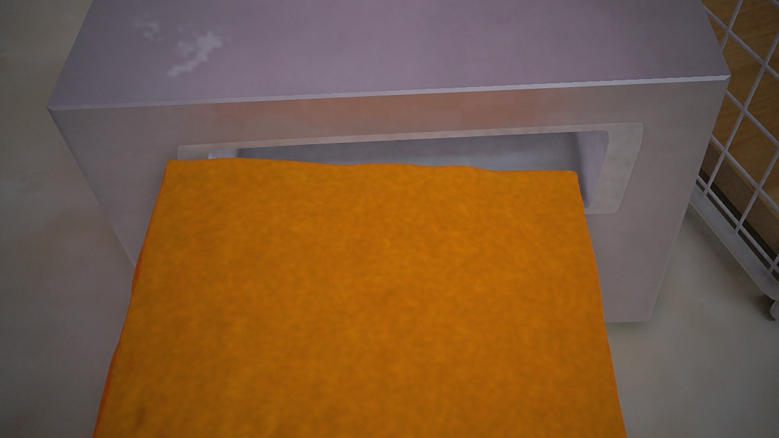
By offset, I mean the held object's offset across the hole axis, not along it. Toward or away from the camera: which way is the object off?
Toward the camera
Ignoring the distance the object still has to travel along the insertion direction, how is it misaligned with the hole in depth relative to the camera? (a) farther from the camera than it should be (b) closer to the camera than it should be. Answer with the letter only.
b
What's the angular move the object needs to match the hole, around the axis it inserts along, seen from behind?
7 degrees counterclockwise
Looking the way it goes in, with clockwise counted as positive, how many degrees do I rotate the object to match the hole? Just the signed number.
-7
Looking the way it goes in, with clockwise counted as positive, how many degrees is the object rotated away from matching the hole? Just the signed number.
+7
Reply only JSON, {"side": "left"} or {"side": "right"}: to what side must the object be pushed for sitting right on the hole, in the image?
{"side": "right"}
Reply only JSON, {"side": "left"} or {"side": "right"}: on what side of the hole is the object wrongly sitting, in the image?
{"side": "left"}
